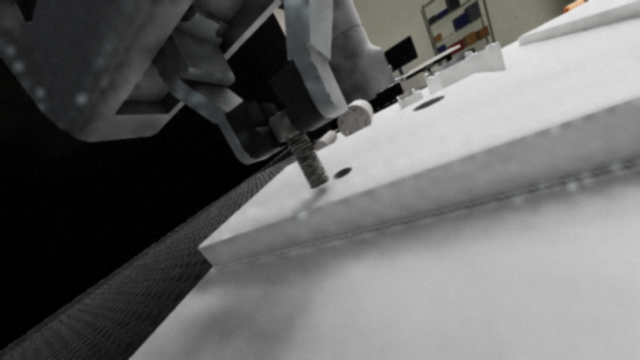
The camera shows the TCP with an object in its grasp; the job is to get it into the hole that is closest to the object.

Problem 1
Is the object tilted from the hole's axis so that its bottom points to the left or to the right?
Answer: left

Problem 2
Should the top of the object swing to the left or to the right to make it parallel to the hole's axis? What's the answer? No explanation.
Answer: left

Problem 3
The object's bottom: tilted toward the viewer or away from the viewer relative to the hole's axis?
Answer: toward

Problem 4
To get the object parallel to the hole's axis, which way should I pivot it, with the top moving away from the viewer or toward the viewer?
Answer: toward

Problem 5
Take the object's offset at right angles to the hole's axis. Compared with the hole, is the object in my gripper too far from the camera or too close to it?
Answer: It's too close to the camera.

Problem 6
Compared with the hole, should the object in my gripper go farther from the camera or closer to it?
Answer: It should go farther from the camera.
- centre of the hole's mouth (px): (341, 173)
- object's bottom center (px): (320, 184)
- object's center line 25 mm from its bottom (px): (288, 123)
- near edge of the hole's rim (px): (343, 175)
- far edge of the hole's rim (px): (339, 170)
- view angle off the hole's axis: 73°
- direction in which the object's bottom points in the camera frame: [0.46, 0.88, 0.12]
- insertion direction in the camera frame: [0.49, 0.83, 0.27]
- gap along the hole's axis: 2 mm
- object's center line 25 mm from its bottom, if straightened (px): (284, 123)
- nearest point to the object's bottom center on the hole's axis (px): (338, 168)
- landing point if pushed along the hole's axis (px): (323, 189)
